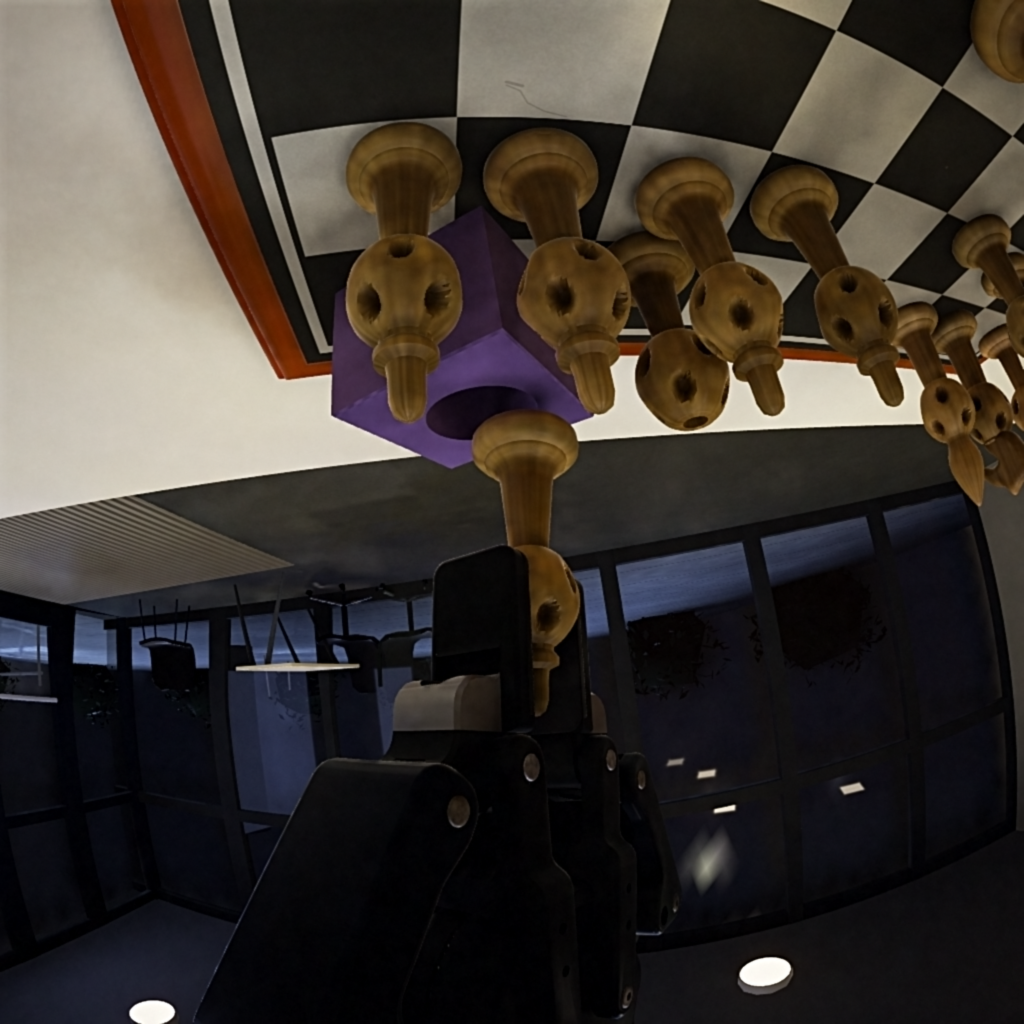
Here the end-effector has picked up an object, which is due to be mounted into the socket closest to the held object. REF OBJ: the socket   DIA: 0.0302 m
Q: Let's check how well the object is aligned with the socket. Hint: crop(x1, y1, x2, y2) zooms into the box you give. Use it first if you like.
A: crop(320, 240, 720, 640)
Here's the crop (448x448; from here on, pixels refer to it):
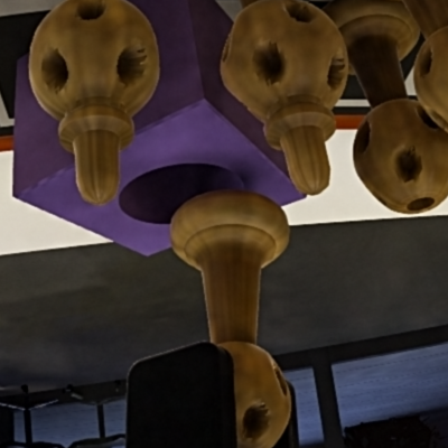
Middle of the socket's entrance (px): [181, 196]
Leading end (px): [229, 222]
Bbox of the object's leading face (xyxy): [170, 187, 287, 252]
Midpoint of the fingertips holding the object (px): [215, 371]
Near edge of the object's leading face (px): [227, 187]
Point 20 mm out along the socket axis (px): [191, 273]
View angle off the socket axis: 62°
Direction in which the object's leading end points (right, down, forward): [-0.02, -0.90, 0.44]
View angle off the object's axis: 56°
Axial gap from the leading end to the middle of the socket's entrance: 9.7 mm
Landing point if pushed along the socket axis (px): [223, 186]
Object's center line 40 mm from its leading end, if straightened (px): [257, 394]
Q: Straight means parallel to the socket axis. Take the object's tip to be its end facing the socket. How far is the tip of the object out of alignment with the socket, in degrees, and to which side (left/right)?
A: 6 degrees, right
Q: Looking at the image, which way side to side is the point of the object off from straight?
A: Right
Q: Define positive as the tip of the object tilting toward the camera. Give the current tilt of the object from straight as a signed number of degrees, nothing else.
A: -9
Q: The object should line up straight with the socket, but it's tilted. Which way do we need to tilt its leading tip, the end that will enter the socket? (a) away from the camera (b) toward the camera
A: b
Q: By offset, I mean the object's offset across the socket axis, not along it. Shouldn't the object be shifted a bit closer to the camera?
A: No
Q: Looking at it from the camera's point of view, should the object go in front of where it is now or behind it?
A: behind
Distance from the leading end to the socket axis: 10.4 mm
